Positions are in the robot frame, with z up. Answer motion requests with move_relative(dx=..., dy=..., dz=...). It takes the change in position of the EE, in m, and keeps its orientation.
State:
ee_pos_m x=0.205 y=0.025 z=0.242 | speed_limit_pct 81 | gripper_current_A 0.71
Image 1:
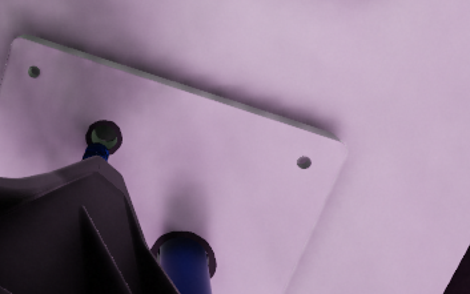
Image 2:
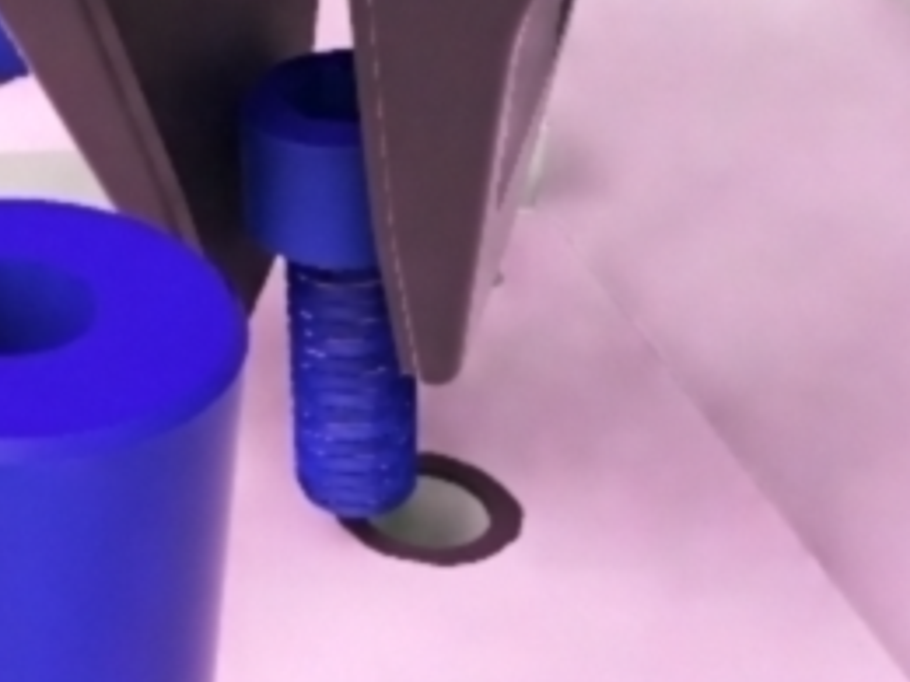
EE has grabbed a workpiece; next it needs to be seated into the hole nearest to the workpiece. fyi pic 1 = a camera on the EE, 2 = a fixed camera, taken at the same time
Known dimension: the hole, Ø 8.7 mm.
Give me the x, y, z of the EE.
x=0.205 y=0.025 z=0.242

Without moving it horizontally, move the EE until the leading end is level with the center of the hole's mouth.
move_relative(dx=0.000, dy=0.000, dz=-0.002)

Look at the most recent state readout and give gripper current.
0.71 A

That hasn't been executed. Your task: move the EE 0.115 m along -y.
move_relative(dx=0.000, dy=-0.115, dz=0.000)
